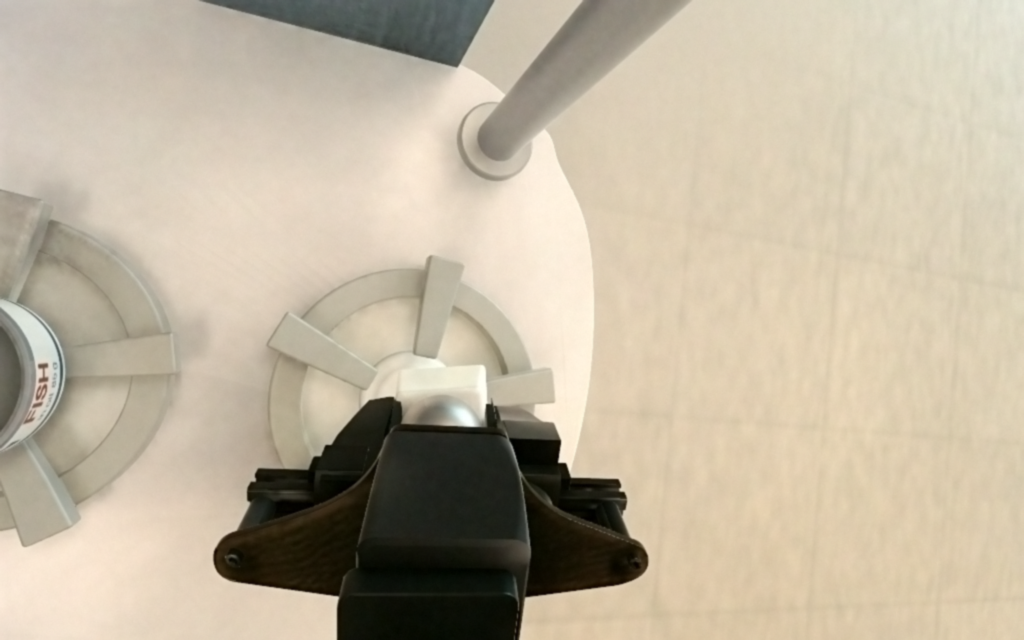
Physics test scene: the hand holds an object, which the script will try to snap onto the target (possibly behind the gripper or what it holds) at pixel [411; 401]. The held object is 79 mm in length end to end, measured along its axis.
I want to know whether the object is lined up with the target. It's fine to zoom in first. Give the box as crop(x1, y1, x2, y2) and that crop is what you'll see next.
crop(320, 280, 510, 470)
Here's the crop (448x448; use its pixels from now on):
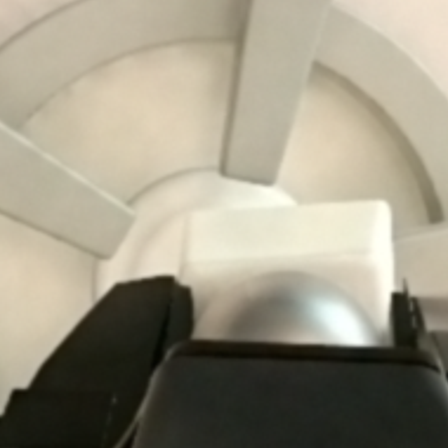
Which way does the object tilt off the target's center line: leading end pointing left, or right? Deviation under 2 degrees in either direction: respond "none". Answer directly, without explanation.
right
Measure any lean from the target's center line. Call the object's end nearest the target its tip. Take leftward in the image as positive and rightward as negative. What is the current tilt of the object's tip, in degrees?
-12°
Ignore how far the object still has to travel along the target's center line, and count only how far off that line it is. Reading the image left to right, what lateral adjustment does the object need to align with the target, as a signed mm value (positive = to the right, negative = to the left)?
-6 mm
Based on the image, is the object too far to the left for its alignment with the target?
No
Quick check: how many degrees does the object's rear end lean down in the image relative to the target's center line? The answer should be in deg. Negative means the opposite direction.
-1
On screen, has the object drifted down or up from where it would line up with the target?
Up
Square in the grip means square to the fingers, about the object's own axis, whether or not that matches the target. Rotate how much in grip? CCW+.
-7°
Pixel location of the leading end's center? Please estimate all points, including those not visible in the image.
(292, 308)
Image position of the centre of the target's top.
(214, 285)
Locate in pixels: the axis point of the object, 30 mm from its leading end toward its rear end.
(289, 331)
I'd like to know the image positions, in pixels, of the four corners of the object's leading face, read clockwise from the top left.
(182, 212), (388, 199), (400, 404), (193, 420)
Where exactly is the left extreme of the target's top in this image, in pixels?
(128, 288)
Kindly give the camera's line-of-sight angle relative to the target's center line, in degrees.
11 degrees
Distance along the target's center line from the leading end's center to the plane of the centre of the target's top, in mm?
Can't tell exactly when looking along the axis: probably 45 to 75 mm. A look from the side would settle it.
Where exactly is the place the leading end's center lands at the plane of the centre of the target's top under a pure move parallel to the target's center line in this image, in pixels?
(245, 277)
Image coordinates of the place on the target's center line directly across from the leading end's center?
(256, 317)
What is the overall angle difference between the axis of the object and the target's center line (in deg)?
12 degrees
